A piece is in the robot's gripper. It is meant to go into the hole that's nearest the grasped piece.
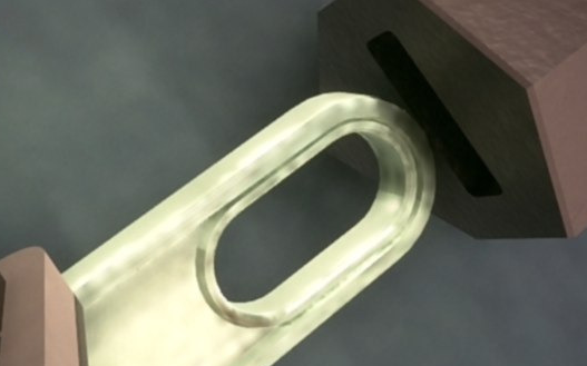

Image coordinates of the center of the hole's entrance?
(432, 116)
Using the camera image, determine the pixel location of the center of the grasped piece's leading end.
(412, 133)
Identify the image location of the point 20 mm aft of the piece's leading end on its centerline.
(277, 236)
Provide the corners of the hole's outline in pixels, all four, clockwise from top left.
(363, 43), (390, 28), (506, 194), (471, 198)
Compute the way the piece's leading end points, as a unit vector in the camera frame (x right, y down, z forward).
[0.78, -0.58, 0.23]
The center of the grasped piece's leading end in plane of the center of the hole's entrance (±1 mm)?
Yes
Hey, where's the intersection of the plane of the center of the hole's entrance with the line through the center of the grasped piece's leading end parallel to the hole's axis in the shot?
(414, 131)
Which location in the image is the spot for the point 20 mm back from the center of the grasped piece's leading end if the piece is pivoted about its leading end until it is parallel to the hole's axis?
(276, 238)
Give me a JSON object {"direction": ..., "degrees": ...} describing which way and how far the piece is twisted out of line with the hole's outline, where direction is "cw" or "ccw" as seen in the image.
{"direction": "cw", "degrees": 16}
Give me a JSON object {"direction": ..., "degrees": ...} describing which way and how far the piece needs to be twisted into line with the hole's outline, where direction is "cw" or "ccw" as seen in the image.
{"direction": "ccw", "degrees": 16}
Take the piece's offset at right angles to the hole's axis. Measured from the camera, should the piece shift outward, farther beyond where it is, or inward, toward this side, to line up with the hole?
Inward
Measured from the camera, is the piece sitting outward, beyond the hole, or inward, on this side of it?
Outward
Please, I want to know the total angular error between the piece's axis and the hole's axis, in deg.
2
